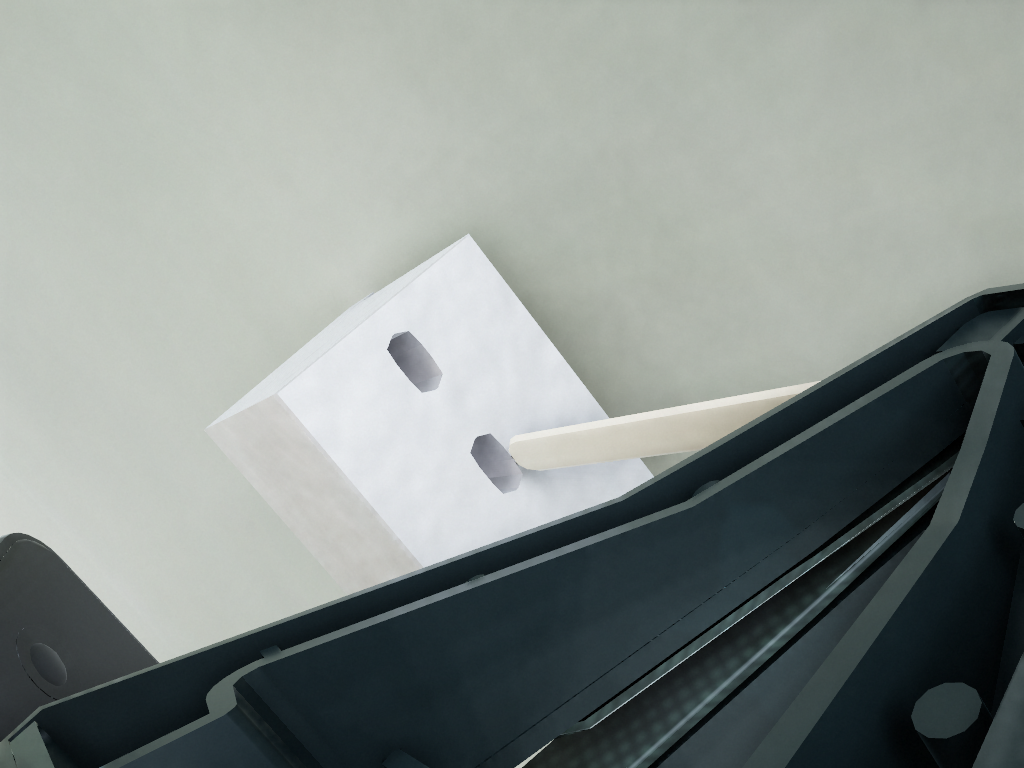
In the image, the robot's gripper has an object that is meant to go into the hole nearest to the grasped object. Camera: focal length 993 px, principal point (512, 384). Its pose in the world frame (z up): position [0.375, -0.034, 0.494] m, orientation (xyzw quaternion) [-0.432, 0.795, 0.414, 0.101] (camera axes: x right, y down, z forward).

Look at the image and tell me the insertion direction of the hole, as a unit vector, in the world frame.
[0.00, 0.97, -0.25]
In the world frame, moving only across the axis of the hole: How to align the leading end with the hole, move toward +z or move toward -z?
+z
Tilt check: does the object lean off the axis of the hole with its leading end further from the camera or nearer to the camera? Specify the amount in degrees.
11.0° nearer
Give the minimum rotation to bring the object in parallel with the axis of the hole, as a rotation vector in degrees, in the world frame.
[-9, 1, 6]
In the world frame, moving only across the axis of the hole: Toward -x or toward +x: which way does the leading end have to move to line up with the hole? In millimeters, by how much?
0.4 mm +x
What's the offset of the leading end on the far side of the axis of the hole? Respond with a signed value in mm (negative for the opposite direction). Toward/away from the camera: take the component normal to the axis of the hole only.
1.8
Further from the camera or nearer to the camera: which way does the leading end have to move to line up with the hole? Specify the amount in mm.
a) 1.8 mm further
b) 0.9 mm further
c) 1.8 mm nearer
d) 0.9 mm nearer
c
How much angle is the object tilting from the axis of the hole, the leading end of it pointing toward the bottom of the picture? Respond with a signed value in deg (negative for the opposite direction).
0.3
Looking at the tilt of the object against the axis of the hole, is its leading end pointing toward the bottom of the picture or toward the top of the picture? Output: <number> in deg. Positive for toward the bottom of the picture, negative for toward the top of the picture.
0.3
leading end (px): (514, 455)
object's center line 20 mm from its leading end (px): (619, 438)
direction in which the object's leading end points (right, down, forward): [-0.61, 0.15, 0.77]
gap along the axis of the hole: 1.7 mm
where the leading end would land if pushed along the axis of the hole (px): (508, 456)
